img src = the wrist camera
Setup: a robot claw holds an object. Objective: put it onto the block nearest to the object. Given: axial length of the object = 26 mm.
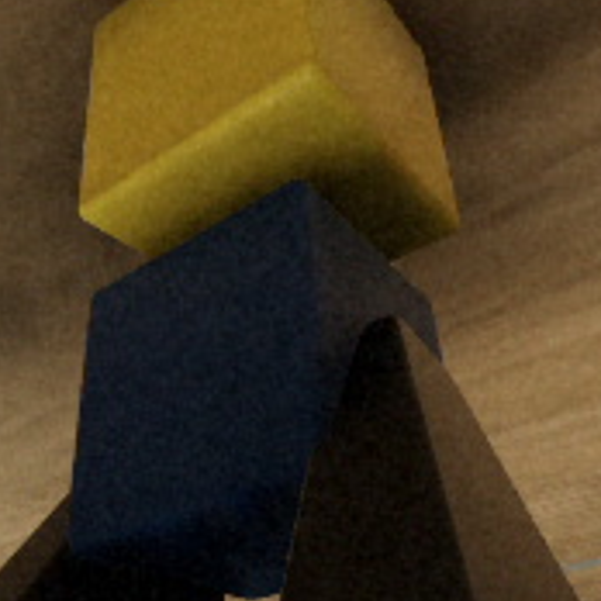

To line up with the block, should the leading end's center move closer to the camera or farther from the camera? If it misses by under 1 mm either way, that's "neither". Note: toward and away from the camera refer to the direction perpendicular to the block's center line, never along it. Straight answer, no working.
Closer

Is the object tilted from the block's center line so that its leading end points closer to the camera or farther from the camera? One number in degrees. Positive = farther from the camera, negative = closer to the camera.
3

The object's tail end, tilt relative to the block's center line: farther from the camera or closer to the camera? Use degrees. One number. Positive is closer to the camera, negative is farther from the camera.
3

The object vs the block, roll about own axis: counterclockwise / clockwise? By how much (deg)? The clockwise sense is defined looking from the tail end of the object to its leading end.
0°

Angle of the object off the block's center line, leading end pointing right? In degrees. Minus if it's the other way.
0

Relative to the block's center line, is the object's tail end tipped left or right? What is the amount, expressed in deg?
0°
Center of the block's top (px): [277, 226]
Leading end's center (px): [265, 296]
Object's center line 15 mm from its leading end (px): [273, 432]
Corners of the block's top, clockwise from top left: [71, 218], [312, 66], [466, 234], [256, 326]
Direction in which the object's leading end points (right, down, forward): [-0.06, -0.84, 0.53]
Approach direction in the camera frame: [-0.07, -0.87, 0.48]
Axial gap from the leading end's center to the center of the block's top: 4.4 mm
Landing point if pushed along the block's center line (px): [263, 260]
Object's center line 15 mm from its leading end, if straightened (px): [274, 435]
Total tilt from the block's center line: 3°
